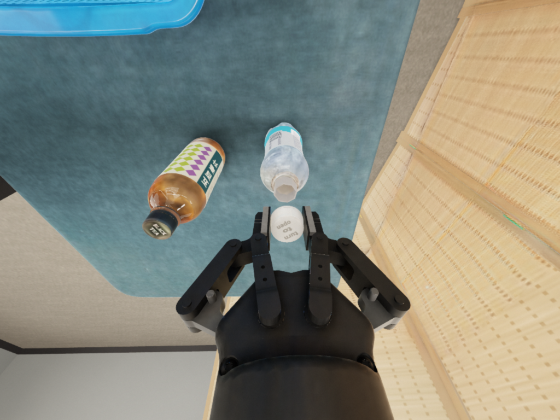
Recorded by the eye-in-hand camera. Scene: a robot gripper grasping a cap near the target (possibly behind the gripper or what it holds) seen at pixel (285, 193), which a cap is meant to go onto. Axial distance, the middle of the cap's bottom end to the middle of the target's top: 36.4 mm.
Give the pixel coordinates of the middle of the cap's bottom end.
[286, 219]
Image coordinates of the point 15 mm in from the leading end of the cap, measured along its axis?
[287, 228]
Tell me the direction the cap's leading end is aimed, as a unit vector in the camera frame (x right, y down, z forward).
[-0.02, -0.49, 0.87]
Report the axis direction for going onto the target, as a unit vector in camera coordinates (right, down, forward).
[0.00, -0.63, 0.78]
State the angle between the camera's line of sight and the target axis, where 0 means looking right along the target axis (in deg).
34 degrees
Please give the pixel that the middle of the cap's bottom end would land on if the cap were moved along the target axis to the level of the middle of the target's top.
[285, 197]
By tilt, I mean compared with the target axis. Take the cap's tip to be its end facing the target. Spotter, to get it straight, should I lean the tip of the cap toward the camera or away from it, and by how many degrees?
Toward the camera, 10°
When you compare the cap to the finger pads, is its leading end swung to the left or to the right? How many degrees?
0 degrees
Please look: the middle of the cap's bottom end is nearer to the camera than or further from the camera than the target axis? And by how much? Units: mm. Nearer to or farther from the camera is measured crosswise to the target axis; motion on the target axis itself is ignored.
Further, 5.6 mm
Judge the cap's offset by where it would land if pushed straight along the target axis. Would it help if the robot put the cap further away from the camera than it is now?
No
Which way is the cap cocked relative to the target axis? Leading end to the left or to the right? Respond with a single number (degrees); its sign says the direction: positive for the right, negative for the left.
-1
